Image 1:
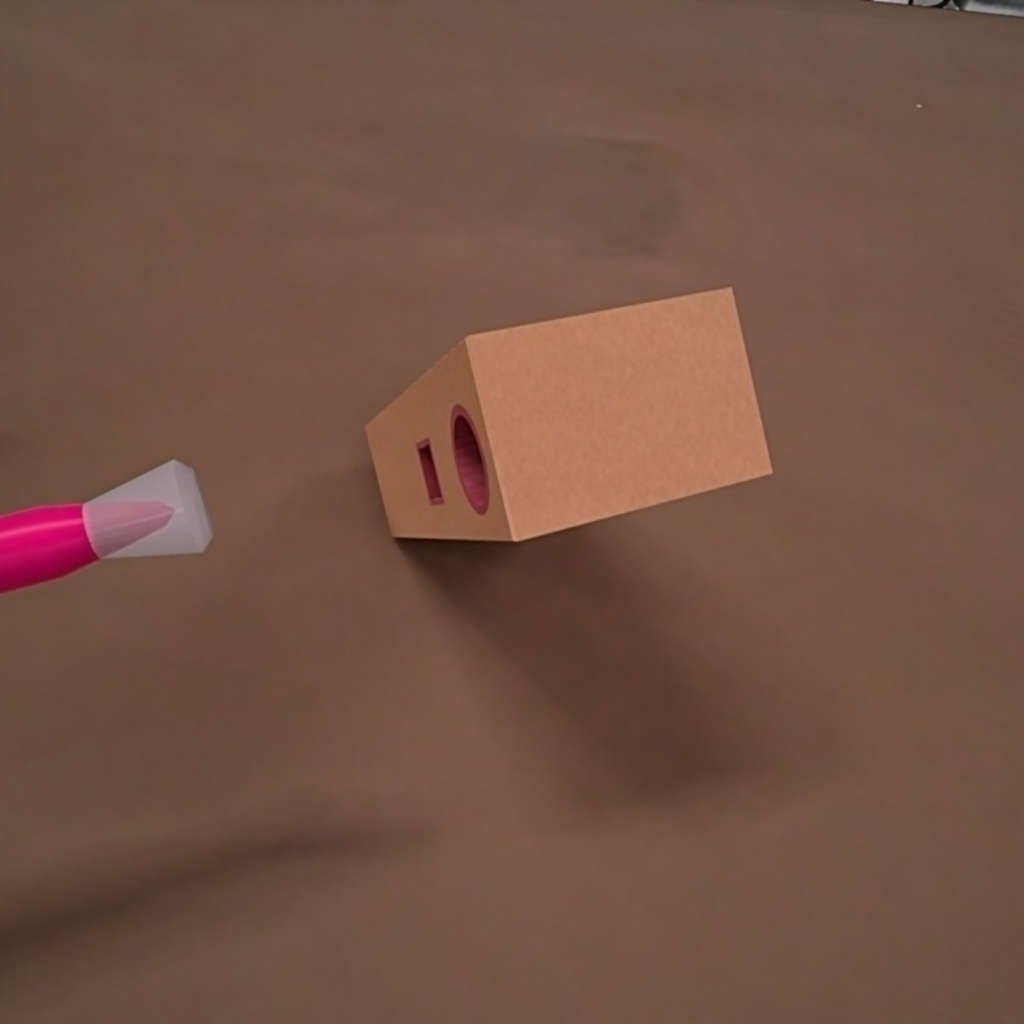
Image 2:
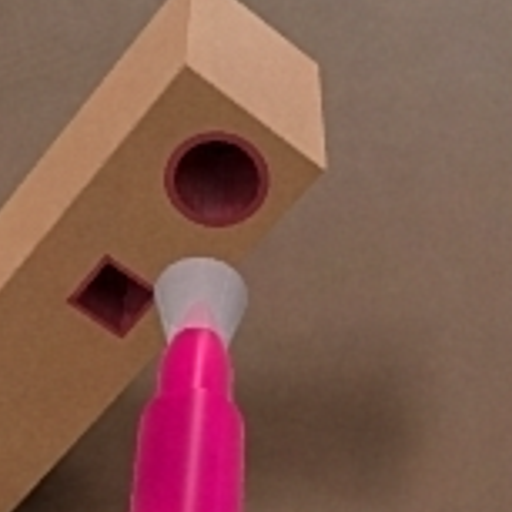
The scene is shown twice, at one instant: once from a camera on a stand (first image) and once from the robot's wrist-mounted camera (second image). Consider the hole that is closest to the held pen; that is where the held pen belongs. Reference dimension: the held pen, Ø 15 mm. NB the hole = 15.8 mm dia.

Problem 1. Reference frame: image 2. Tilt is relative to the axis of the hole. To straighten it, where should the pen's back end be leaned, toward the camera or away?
It should be leaned toward the camera.

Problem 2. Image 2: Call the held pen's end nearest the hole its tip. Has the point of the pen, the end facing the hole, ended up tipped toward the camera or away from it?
Toward the camera

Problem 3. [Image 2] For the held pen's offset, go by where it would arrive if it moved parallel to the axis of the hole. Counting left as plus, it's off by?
1.7 mm

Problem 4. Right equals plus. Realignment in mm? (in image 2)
1.7 mm

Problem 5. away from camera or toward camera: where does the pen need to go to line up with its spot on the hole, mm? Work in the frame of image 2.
away from camera, 2.4 mm

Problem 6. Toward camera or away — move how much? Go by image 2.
2.4 mm away from the camera.

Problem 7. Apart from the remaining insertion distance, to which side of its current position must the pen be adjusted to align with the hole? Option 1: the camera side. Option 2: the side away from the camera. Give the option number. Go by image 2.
2
